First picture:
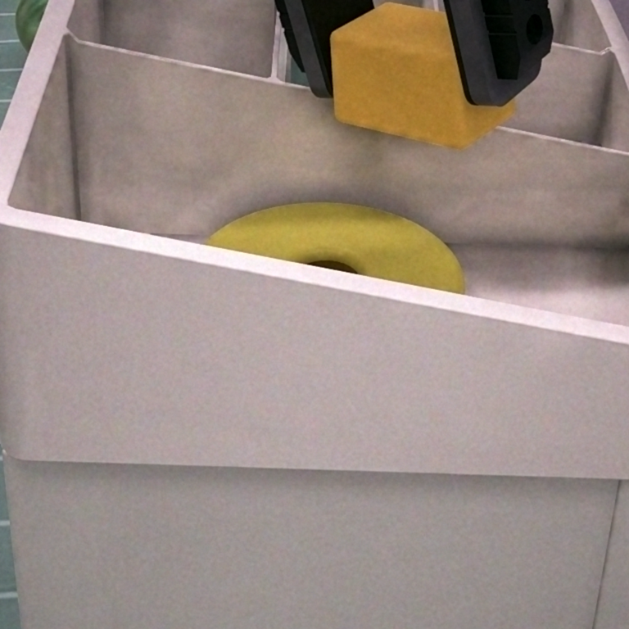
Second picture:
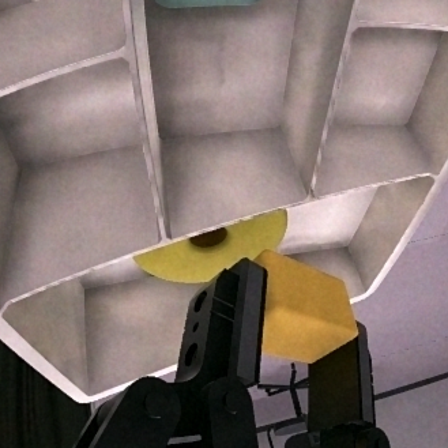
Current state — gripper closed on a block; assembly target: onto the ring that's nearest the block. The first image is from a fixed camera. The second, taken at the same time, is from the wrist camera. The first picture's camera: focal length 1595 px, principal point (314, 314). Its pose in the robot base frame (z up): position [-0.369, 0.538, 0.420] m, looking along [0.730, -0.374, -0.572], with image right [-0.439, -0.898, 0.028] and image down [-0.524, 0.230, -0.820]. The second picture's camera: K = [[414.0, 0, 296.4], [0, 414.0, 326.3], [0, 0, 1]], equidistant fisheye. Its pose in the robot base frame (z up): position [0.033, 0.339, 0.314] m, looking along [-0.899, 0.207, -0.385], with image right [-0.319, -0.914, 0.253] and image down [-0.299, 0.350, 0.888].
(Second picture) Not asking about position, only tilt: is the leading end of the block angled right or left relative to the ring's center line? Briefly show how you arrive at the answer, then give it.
Leading end at (285, 282)
20 mm back along its center line: (295, 334)
If it were straight, that would be at (300, 336)
The difference has a component of 5.0 px left
At about 3.18 px/mm, that's 5.0 / 3.18 = 1.6 mm
Its rear end leans asin(1.6 / 20) = 5° that way, so its leading end points right
Answer: Right
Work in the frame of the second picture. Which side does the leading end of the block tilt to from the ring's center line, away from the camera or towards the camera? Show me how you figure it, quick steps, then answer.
Leading end at (285, 282)
20 mm back along its center line: (295, 334)
If it were straight, that would be at (300, 336)
The difference has a component of 2.1 px towards the camera
At about 1.2 px/mm, that's 2.1 / 1.2 = 1.8 mm
Its rear end leans asin(1.8 / 20) = 5° that way, so its leading end points away from the camera
Answer: Away
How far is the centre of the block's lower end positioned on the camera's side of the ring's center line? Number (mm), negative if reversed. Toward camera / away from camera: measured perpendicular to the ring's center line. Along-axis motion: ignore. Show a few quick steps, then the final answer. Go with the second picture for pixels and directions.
The second picture: leading end at (285, 282), ring at (209, 240)
The first picture: leading end at (424, 119), ring at (327, 269)
Let g be the gap along the axis, d the offset away from the second picture's camera, and s the offset to the right in the second picture
s ≈ 23.3 mm
In the second picture it looks 18.3 mm out along the axis: 0.8 g + 0.6 d - 0.05 s = 18.3
In the first picture it looks 35.6 mm out along the axis: 0.84 g - 0.54 d + 0.09 s = 35.6
Solving: g = 32.7 mm, d = -11.2 mm
Answer: 11.2
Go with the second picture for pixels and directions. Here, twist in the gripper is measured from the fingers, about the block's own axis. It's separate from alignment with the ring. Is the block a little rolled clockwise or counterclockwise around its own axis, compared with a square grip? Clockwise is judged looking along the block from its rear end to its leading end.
Counterclockwise
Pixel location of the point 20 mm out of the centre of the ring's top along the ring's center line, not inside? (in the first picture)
(330, 196)
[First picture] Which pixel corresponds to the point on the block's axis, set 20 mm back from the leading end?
(422, 37)
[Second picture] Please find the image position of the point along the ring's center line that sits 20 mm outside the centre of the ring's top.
(217, 282)
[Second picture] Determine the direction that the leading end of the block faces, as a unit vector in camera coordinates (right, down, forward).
[-0.17, -0.87, 0.47]
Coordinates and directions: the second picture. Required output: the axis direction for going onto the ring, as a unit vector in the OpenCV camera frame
[-0.25, -0.89, 0.38]
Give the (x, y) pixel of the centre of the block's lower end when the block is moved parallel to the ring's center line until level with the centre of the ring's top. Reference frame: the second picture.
(264, 209)
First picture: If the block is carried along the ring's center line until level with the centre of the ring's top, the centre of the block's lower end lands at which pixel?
(415, 239)
